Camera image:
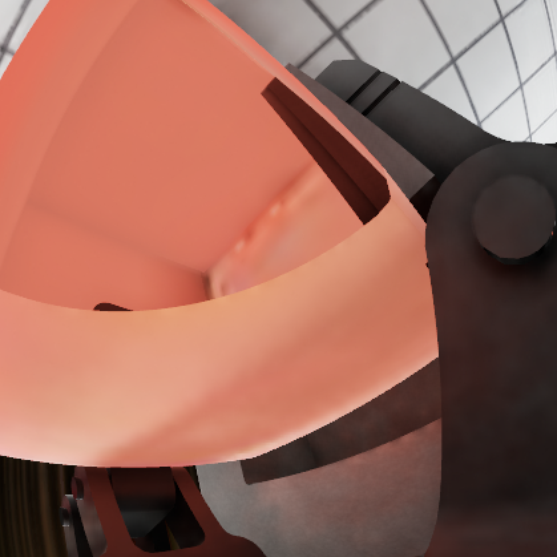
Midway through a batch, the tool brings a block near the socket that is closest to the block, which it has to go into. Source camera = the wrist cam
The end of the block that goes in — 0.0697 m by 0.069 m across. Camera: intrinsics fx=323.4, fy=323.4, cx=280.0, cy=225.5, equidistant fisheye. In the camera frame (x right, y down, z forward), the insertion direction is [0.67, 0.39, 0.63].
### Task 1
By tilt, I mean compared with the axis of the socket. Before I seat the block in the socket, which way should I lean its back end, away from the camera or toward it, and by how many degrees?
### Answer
Away from the camera, by 2 degrees.
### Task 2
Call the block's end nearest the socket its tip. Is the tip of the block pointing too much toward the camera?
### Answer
No
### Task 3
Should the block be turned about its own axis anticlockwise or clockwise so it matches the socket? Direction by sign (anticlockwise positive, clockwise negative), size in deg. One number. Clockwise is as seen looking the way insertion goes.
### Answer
-4
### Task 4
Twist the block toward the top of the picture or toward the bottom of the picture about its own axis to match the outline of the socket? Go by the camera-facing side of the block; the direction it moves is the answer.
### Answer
down
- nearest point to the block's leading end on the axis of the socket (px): (298, 328)
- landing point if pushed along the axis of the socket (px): (306, 294)
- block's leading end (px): (301, 292)
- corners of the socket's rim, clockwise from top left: (208, 292), (354, 162), (497, 386), (245, 485)
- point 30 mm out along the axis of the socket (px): (210, 303)
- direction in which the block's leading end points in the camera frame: [0.66, 0.37, 0.65]
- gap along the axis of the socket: 2 mm
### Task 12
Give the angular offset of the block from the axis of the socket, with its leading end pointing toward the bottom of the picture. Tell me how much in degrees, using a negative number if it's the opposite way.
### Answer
-1
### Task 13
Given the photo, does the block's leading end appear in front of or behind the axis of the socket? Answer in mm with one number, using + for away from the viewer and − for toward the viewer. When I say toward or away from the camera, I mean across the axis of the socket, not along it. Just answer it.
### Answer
+3
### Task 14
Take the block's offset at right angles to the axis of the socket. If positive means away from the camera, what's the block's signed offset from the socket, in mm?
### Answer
+3 mm
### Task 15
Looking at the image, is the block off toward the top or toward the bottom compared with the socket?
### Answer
It's off toward the top of the image.
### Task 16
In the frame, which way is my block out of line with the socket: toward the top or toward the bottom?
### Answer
top
